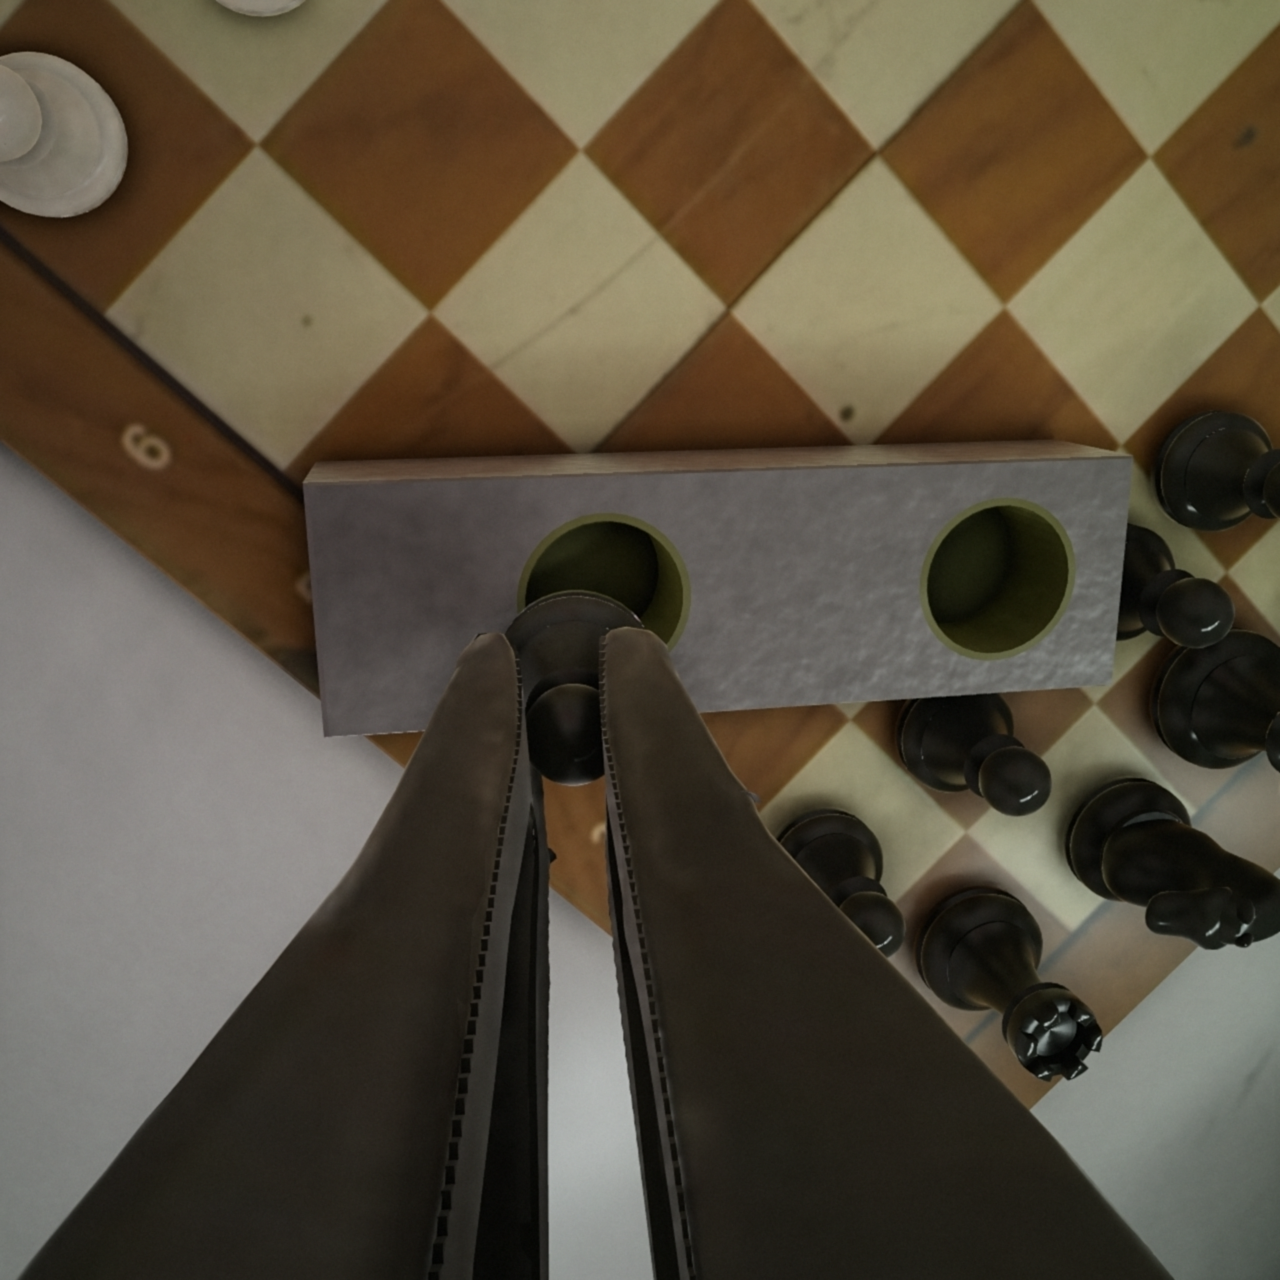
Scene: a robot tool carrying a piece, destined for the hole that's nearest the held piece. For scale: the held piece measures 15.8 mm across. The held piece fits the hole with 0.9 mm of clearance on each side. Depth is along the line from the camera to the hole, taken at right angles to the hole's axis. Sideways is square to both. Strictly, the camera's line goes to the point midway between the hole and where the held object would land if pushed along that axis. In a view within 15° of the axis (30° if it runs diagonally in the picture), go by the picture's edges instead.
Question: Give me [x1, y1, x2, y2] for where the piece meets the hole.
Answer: [380, 390, 820, 830]
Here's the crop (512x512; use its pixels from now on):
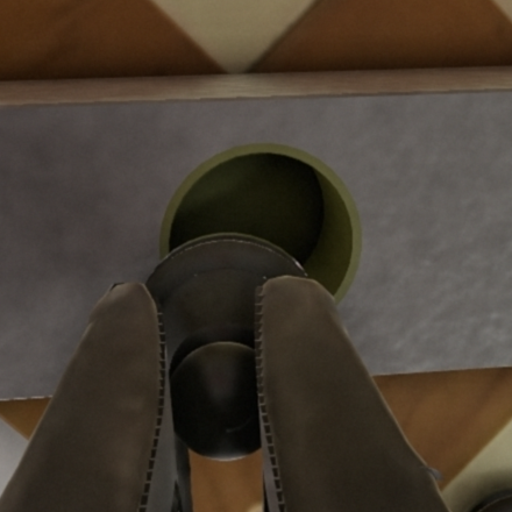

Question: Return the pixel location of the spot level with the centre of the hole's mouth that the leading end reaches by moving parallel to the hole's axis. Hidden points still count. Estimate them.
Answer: [210, 279]

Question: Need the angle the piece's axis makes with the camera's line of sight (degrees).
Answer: 17.1 degrees

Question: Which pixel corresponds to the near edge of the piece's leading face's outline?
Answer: [185, 241]

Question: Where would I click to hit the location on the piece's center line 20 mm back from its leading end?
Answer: [224, 402]

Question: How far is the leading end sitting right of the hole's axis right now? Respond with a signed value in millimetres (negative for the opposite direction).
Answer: -5.9

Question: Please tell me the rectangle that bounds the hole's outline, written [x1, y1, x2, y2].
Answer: [169, 153, 352, 333]

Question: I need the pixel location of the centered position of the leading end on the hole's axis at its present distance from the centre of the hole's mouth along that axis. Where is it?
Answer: [286, 282]

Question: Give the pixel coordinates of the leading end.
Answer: [229, 320]

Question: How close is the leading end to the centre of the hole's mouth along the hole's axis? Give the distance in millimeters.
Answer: 14.1 mm

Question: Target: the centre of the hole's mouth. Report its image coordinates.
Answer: [261, 244]

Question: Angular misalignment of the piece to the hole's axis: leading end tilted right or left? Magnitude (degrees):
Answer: Right, 7.6 degrees

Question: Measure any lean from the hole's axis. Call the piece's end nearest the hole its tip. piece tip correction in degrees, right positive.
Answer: -7.6

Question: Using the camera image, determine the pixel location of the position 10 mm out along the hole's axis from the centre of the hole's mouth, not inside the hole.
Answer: [278, 270]

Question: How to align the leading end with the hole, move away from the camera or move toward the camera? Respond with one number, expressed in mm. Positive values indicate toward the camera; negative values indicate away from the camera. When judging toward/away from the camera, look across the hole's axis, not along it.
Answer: 0.6

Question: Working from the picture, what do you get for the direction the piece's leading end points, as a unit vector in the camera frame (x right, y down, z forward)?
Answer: [-0.03, -0.27, 0.96]
